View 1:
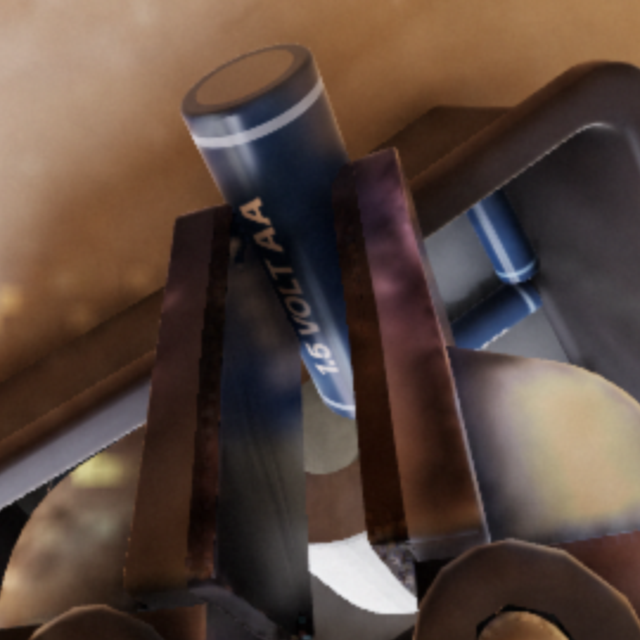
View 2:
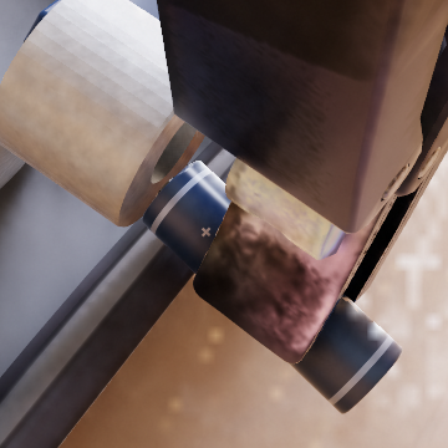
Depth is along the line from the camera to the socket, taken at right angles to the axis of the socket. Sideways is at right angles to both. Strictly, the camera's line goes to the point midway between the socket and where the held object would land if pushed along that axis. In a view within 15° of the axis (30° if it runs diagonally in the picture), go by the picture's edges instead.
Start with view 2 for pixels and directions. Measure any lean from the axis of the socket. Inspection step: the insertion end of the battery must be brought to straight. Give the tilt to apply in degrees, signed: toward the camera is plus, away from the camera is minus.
2°
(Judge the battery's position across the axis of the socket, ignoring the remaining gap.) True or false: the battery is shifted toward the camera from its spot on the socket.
True
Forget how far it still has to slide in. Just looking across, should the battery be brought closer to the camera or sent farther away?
farther away
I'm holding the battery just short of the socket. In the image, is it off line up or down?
down
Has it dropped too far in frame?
Yes
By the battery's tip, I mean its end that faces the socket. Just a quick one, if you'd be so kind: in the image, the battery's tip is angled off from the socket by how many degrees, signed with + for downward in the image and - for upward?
-9°
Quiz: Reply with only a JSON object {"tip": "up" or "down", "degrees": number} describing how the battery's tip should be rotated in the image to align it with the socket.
{"tip": "down", "degrees": 9}
